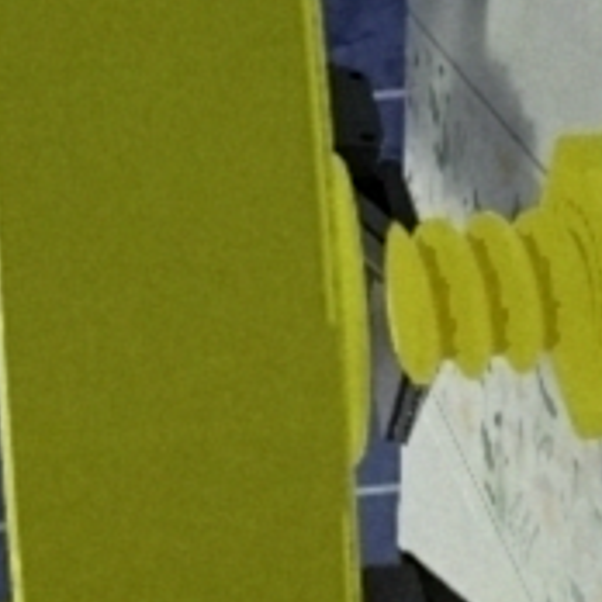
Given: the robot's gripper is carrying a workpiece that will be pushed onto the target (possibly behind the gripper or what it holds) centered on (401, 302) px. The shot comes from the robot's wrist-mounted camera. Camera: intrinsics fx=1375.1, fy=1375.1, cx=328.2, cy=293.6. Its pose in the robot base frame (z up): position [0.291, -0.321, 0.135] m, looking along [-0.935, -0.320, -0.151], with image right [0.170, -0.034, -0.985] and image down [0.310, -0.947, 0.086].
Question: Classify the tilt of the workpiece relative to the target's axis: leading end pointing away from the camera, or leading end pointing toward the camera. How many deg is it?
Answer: Toward, 1.7 deg

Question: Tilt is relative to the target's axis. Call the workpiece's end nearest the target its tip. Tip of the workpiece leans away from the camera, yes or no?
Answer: No

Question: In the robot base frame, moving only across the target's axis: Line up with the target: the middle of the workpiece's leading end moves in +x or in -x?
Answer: +x

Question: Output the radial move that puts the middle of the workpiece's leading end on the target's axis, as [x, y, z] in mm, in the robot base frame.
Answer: [2.7, 1.2, 0.0]

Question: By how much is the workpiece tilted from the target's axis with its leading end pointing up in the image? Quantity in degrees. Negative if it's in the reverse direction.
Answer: -1.2

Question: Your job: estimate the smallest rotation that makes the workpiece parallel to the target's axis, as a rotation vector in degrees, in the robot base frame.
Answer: [1, 2, 0]

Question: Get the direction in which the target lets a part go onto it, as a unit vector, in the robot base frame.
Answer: [0.00, 0.00, -1.00]

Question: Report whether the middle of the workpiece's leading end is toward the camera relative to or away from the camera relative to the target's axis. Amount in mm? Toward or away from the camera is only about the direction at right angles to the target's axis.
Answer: Unclear from this view: somewhere between 5 mm toward and 5 mm away. I'd look again from closer, or from another side.

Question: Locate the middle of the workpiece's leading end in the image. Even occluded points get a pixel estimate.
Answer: [344, 309]

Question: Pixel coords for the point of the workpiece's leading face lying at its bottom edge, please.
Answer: [355, 465]

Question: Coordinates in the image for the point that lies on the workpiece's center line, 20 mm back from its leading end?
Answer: [192, 319]

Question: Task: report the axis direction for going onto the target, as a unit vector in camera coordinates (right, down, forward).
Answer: [0.98, -0.09, 0.15]

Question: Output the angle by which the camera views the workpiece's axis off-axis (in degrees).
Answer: 82.4 deg

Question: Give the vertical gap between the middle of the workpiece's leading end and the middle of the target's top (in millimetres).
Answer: 7 mm

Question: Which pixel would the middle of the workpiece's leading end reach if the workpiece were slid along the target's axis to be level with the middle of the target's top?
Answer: [397, 304]
